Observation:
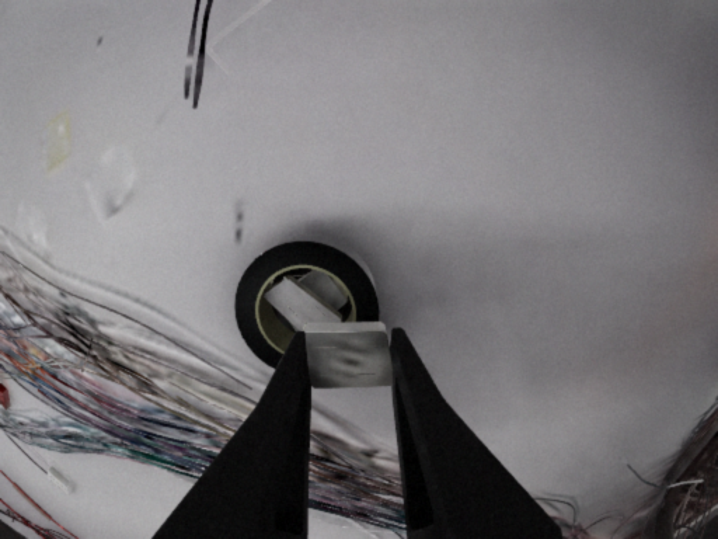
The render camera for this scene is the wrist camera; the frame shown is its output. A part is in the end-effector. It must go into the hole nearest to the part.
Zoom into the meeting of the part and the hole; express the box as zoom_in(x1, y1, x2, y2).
zoom_in(230, 190, 510, 470)
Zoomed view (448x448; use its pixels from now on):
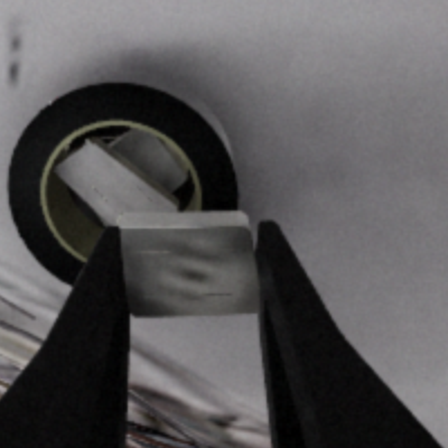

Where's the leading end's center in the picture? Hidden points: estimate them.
(191, 254)

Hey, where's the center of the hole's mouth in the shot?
(119, 200)

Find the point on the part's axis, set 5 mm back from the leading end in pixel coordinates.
(191, 265)

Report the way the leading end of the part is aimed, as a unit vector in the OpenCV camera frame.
[-0.03, -0.22, 0.97]

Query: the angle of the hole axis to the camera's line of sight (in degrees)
22°

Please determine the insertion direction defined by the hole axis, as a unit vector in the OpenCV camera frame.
[-0.01, -0.23, 0.97]

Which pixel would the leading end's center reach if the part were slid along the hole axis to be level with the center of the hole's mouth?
(192, 218)

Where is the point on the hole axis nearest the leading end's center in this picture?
(107, 233)

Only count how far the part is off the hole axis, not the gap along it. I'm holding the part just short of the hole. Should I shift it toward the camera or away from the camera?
I should shift it toward the camera.

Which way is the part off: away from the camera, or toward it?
away
